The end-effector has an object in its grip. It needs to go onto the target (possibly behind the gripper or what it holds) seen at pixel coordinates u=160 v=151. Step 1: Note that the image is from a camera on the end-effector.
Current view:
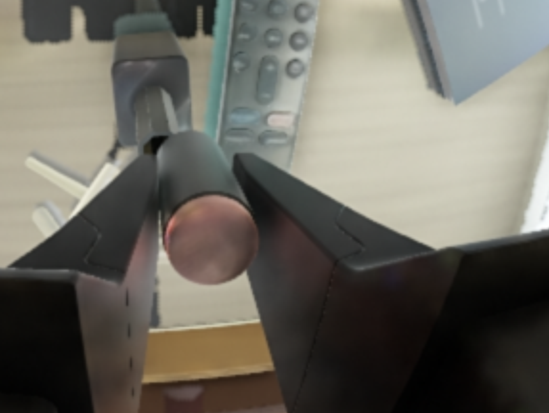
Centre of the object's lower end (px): (189, 163)
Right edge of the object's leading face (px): (223, 156)
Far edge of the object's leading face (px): (196, 194)
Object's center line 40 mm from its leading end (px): (208, 229)
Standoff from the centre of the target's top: 11.7 mm
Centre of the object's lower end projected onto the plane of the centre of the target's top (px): (184, 144)

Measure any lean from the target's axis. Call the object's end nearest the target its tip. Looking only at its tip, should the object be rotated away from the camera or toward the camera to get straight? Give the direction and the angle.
Toward the camera, 10°

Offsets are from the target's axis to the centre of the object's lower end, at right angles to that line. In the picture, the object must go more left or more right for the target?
More left

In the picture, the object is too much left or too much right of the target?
Too much right
